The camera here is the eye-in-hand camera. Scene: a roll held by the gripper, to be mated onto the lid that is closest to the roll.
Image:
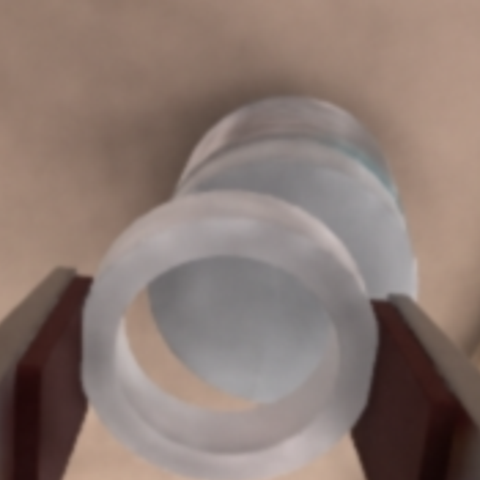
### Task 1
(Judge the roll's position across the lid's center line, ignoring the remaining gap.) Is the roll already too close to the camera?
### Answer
Yes
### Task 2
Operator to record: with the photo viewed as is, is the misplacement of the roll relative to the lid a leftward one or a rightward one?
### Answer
Leftward
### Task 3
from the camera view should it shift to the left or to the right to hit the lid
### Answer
to the right
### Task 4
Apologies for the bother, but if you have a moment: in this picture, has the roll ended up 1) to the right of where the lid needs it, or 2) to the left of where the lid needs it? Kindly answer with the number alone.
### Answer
2
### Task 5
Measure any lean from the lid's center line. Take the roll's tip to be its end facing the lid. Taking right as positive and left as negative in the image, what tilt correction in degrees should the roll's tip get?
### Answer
4°
